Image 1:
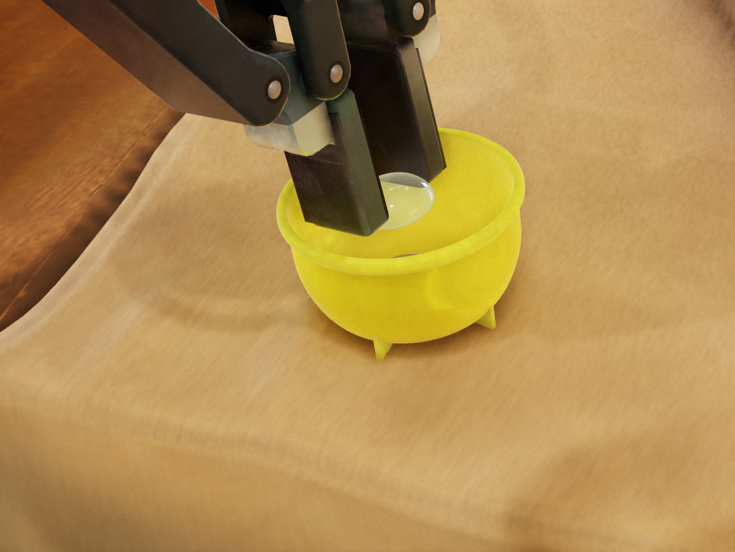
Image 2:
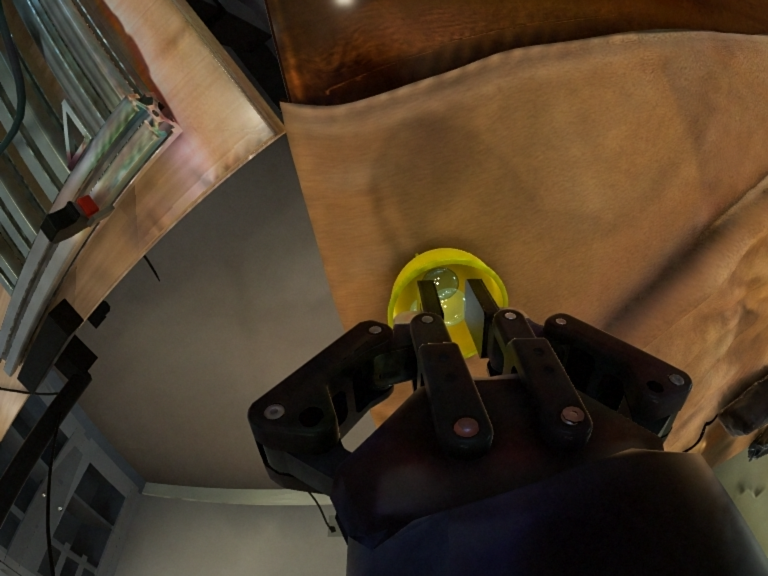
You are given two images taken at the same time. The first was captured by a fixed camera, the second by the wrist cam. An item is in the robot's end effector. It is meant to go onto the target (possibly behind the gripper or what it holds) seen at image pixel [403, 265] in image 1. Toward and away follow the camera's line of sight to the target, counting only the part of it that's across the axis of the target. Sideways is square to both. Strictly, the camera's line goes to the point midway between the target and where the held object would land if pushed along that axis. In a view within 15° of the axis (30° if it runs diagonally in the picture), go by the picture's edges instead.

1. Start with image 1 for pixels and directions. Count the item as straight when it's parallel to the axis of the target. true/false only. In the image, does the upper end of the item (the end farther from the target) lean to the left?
true
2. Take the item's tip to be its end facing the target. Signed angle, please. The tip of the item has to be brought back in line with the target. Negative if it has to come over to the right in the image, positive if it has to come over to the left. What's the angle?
3°
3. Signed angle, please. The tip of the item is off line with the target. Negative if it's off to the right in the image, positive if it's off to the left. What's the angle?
-3°
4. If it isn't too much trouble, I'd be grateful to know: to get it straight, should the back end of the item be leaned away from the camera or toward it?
Toward
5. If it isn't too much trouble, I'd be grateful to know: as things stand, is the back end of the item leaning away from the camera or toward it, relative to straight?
Away
